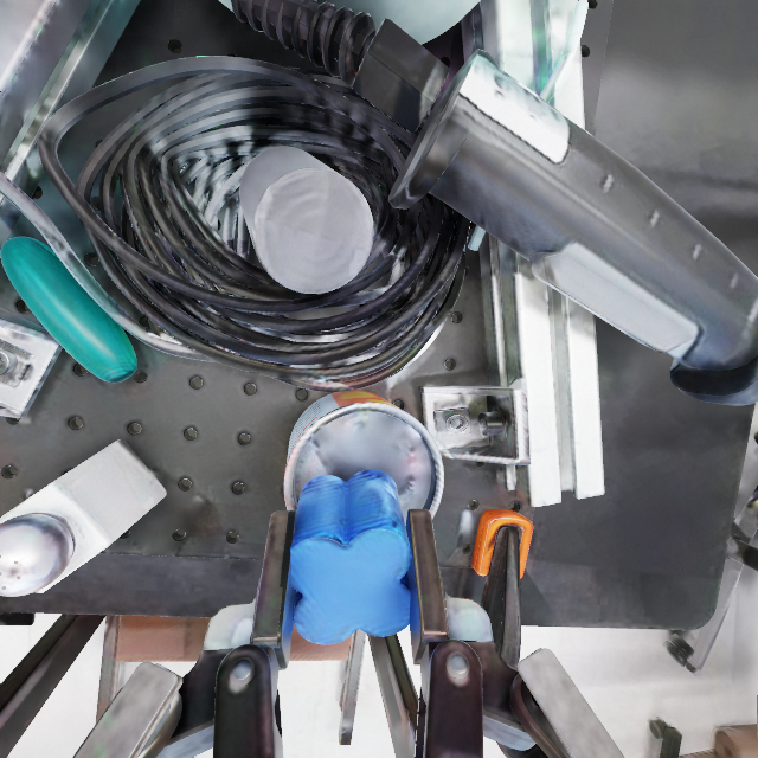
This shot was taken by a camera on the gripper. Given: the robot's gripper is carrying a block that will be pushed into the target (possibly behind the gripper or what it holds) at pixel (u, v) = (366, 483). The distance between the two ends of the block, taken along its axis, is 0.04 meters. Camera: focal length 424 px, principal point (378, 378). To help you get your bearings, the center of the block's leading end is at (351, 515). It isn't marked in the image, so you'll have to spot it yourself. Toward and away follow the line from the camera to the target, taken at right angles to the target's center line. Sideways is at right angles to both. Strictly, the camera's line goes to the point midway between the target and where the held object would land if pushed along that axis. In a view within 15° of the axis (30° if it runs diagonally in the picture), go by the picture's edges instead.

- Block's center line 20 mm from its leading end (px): (351, 547)
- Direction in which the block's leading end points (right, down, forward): [-0.07, -0.22, 0.97]
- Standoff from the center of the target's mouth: 5.9 mm
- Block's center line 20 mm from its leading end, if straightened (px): (358, 539)
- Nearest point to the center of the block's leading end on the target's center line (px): (369, 488)
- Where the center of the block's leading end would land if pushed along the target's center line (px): (349, 509)
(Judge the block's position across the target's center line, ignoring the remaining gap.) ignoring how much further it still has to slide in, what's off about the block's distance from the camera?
it's too far
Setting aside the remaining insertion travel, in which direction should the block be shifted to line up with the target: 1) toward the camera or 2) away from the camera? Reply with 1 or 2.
1
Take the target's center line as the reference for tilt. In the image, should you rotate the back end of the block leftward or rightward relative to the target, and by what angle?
Rightward, 9°
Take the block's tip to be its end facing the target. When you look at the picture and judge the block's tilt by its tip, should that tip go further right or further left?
The tip should go further left.
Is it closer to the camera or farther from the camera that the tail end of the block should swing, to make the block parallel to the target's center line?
Closer
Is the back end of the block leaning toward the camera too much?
No
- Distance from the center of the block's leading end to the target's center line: 12.5 mm
